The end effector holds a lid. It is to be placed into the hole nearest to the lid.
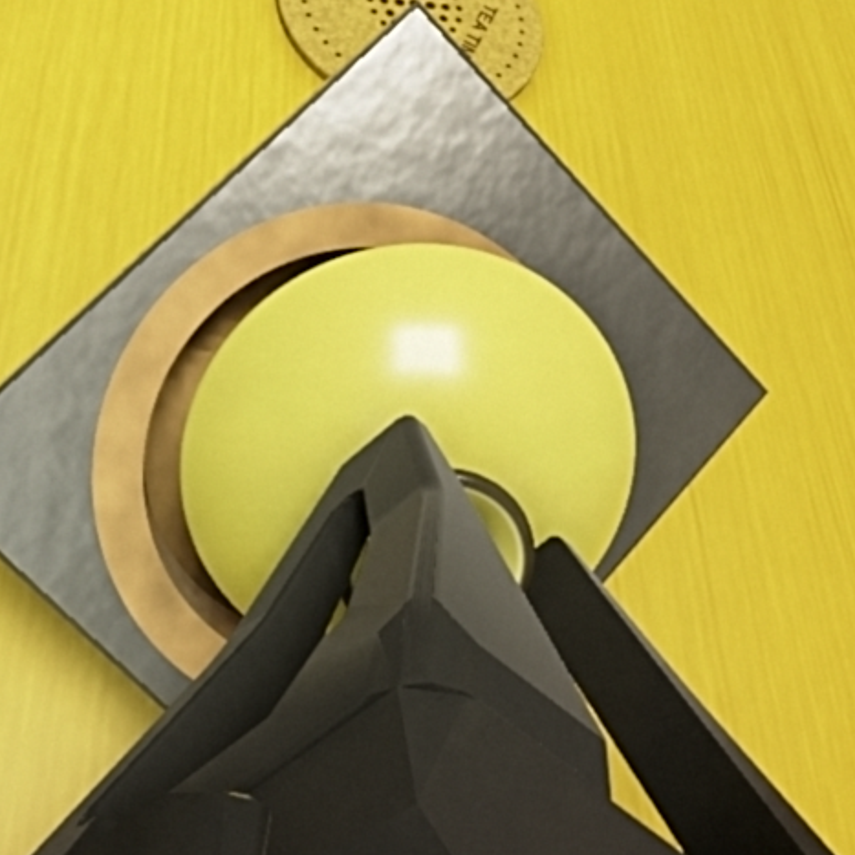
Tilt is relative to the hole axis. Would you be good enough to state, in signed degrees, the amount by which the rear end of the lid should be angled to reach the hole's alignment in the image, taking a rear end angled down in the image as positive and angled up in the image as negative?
-14°
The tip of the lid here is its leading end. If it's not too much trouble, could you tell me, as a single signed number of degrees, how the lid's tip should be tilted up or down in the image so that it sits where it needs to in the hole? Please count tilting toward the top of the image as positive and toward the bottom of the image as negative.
-14°
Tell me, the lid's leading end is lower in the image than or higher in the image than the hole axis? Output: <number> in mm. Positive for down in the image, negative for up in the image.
-3.3
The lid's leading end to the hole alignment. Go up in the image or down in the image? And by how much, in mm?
3.3 mm down
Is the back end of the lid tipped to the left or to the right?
left
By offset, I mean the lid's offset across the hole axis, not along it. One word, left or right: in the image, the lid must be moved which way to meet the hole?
left
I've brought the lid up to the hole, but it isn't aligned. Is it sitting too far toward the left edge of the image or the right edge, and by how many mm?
The right edge, 5.0 mm
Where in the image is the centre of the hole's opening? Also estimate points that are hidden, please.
(361, 458)
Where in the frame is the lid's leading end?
(413, 461)
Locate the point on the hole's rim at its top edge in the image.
(362, 247)
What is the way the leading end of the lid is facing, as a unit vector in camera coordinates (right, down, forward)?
[-0.15, -0.19, 0.97]
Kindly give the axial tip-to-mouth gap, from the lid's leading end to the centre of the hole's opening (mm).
20.4
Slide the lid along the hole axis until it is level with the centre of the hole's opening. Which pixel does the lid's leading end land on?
(388, 438)
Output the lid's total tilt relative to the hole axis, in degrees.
15
